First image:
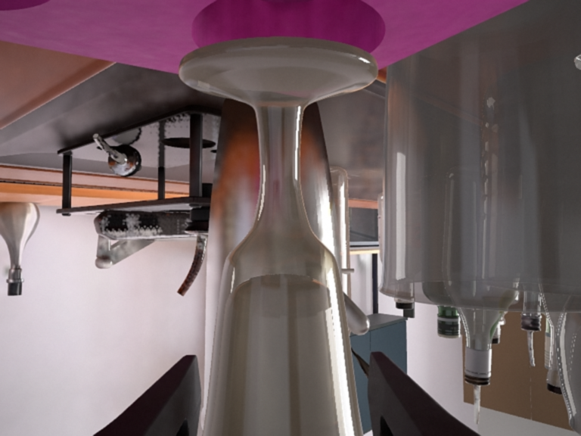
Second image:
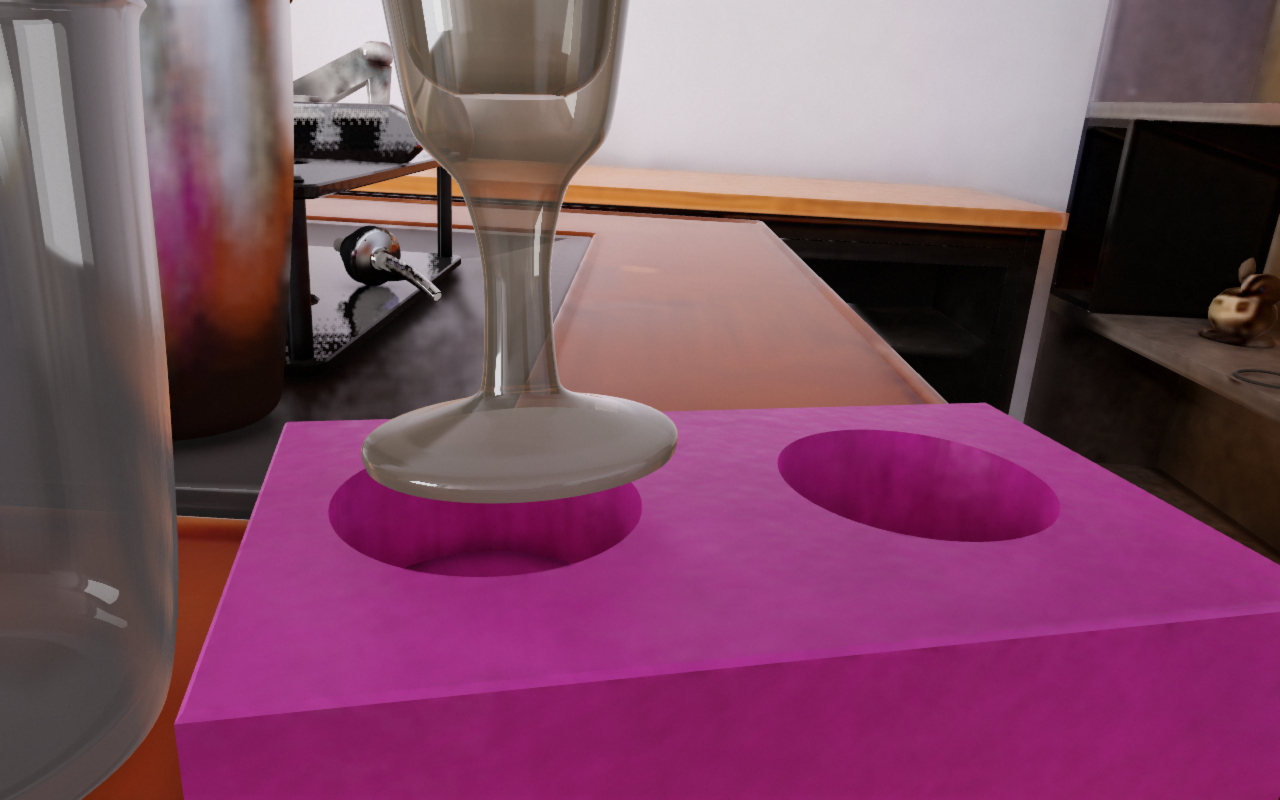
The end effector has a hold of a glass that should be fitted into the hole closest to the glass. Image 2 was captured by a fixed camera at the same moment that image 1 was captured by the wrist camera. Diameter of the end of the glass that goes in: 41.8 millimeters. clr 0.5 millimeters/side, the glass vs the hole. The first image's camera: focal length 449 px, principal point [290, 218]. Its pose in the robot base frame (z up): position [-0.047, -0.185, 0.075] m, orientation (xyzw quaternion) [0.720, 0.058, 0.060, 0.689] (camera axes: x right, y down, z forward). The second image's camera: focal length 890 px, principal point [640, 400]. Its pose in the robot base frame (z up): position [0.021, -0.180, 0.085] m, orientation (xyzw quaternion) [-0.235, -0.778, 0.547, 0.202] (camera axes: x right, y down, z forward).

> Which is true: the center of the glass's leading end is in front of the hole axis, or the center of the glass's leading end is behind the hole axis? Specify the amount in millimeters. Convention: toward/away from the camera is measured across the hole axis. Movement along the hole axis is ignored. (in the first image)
4.6 mm in front
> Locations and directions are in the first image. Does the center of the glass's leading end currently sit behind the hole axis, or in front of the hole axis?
In front
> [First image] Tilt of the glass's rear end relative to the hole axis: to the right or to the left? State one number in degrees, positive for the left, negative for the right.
0
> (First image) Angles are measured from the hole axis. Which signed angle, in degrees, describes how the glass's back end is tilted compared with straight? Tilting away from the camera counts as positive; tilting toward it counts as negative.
+6°
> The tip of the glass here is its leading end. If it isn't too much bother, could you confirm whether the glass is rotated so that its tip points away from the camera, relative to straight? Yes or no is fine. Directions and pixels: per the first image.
No
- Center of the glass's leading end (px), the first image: [278, 69]
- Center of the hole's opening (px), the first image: [288, 39]
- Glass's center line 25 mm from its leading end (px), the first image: [280, 187]
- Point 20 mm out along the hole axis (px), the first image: [288, 127]
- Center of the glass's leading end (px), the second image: [523, 447]
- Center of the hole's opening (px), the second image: [489, 498]
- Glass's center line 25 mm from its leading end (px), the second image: [513, 261]
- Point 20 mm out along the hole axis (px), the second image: [490, 361]
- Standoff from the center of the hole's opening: 8.7 mm
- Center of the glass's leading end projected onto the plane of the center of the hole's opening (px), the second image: [522, 506]
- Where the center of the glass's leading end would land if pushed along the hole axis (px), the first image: [278, 29]
